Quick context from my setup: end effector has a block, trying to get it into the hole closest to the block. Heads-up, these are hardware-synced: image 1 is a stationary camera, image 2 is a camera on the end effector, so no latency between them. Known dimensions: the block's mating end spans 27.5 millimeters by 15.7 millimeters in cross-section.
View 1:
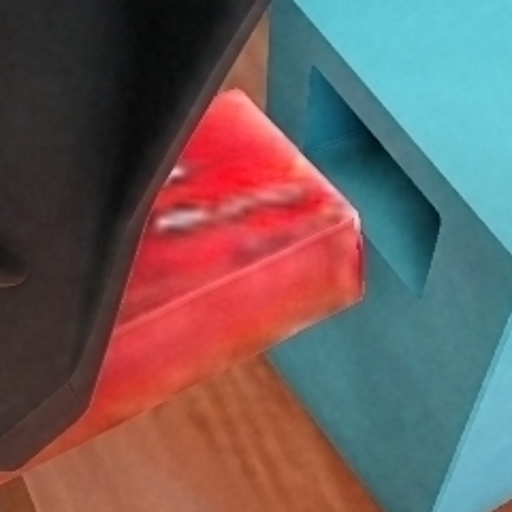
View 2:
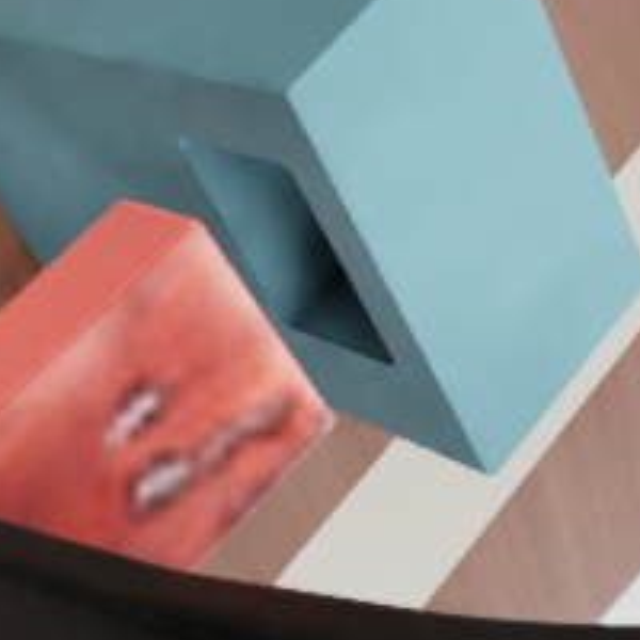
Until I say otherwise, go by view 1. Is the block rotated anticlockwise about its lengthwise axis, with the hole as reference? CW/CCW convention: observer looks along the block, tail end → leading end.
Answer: Yes

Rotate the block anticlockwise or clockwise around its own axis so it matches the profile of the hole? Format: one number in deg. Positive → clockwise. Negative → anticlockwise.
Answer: 8.3

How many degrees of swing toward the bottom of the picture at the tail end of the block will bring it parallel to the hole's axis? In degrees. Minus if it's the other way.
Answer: -2.4

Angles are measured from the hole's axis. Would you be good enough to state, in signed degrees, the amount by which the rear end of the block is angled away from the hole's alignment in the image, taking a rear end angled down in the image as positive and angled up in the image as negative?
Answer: +2.4°

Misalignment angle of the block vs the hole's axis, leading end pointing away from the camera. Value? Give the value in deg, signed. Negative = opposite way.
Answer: -3.4

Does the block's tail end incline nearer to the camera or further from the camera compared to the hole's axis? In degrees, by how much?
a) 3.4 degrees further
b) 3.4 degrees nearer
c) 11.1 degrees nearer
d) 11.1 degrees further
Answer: a
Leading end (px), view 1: [304, 193]
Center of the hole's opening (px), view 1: [367, 185]
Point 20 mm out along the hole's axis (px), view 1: [235, 239]
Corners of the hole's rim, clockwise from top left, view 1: [311, 61], [443, 217], [420, 302], [302, 158]
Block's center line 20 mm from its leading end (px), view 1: [164, 256]
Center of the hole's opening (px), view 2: [286, 253]
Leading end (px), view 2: [232, 305]
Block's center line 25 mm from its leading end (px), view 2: [52, 484]
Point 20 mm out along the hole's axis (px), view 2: [159, 393]
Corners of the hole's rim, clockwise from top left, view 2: [173, 136], [287, 165], [399, 369], [285, 326]
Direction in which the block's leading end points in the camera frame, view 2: [0.71, -0.65, 0.27]
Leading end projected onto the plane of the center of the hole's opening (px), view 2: [288, 245]
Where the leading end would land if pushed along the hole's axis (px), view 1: [361, 170]

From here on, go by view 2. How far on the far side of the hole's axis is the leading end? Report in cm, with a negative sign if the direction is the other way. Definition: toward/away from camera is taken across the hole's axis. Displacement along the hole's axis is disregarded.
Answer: -0.20
